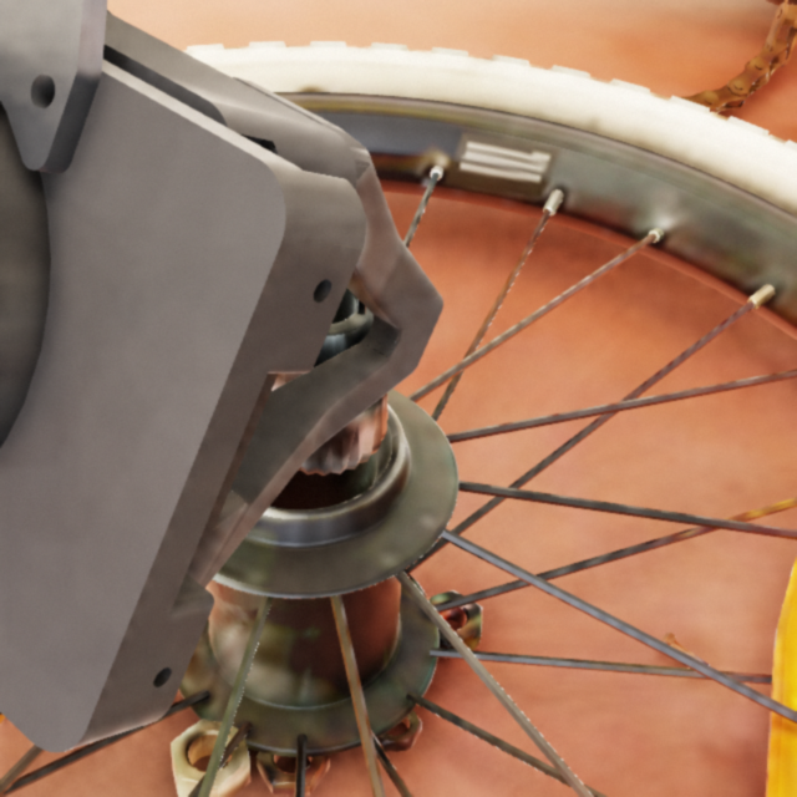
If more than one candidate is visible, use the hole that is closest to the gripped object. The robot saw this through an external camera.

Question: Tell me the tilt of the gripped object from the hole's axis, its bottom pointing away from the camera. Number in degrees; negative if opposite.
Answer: -1

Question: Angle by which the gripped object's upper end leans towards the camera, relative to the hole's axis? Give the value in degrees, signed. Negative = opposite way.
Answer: -1

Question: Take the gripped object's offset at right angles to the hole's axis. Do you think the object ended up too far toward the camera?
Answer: Yes

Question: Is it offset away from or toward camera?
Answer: Toward
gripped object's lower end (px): [321, 434]
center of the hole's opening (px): [301, 439]
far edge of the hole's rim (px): [301, 376]
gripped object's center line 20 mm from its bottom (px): [322, 351]
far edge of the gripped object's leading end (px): [320, 392]
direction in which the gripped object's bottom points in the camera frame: [-0.04, 0.74, 0.67]
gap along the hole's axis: 2.9 mm
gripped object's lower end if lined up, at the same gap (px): [301, 428]
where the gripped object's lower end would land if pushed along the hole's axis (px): [321, 445]
